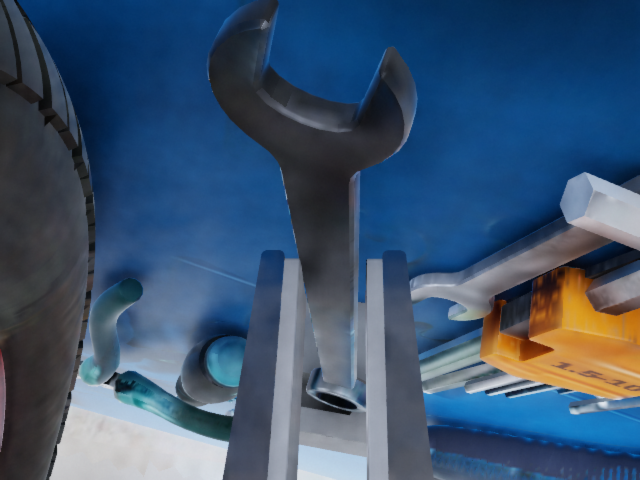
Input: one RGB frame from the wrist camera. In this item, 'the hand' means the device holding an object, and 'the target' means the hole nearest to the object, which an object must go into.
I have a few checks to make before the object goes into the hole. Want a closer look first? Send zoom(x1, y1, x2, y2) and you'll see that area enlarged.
zoom(270, 280, 470, 480)
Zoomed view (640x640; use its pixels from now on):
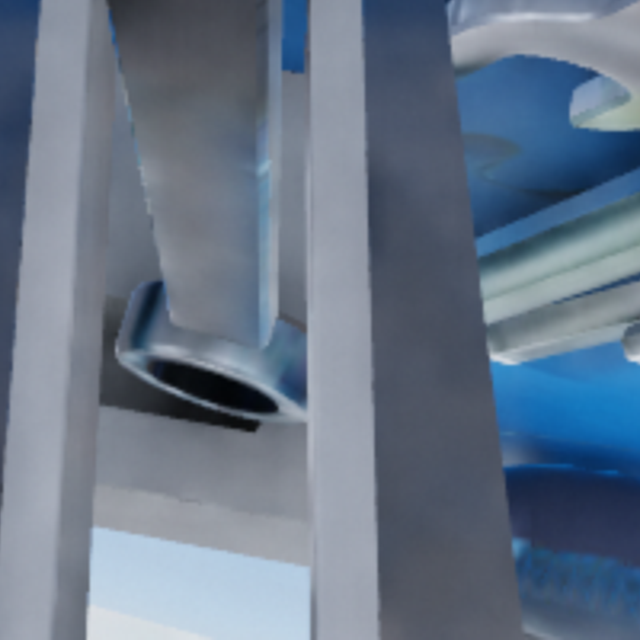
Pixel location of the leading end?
[227, 378]
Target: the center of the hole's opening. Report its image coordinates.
[154, 358]
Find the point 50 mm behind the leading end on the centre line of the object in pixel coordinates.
[209, 240]
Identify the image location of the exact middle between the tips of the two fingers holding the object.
[206, 1]
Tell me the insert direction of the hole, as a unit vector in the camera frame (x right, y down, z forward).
[0.08, 0.45, 0.89]
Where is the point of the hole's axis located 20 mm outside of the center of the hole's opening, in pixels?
[138, 310]
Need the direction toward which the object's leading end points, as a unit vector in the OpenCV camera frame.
[0.06, 0.46, 0.89]
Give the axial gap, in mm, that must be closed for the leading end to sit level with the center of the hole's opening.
Unclear when looking along the axis: roughly 0 to 12 mm. A side view would settle it.
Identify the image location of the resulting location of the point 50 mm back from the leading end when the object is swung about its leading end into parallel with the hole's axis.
[200, 242]
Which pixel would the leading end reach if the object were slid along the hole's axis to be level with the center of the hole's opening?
[229, 387]
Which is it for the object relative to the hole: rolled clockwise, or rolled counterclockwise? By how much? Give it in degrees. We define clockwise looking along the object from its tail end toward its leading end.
clockwise, 6°
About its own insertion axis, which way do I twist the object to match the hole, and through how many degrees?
Counterclockwise, through 6 degrees.
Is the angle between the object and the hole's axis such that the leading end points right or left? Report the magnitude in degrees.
left, 1°
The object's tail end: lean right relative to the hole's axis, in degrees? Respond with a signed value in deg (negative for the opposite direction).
1
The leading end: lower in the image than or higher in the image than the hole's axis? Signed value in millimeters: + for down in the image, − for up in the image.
3
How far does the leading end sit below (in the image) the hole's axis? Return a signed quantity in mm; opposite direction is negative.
3
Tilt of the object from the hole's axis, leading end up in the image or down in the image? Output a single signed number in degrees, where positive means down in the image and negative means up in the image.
0
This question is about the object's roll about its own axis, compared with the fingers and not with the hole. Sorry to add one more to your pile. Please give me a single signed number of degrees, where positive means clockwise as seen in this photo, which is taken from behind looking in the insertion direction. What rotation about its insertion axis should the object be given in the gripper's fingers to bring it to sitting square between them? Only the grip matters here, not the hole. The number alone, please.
-16
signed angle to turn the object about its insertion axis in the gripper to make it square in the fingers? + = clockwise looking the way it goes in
-16°
